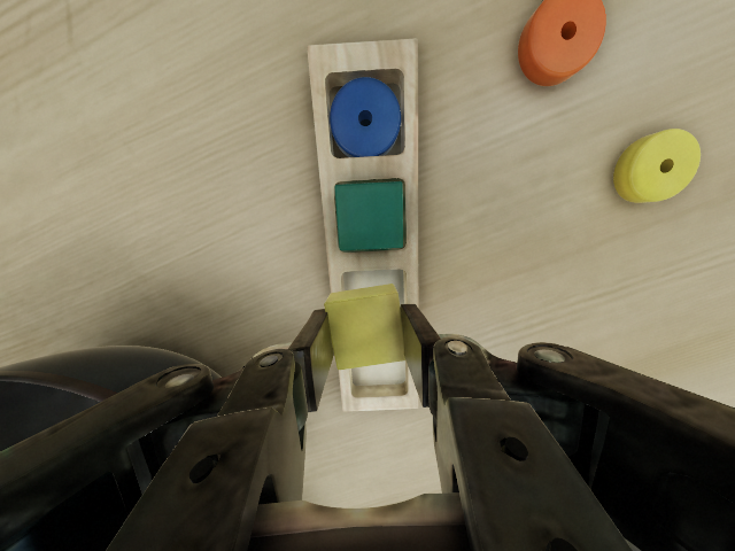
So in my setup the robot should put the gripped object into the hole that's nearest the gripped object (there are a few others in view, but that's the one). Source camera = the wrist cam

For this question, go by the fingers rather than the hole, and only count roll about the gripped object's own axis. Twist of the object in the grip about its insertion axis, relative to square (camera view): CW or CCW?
CCW
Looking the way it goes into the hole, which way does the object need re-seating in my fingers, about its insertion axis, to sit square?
Clockwise
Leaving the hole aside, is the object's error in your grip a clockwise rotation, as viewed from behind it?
No
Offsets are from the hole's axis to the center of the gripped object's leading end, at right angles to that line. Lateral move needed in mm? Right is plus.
5.0 mm
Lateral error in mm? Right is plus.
-5.0 mm
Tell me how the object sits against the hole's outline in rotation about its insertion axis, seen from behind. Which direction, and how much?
Counterclockwise, 5.9 degrees
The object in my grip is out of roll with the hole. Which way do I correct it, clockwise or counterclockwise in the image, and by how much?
Clockwise, by 5.9°.
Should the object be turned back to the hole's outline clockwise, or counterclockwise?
clockwise
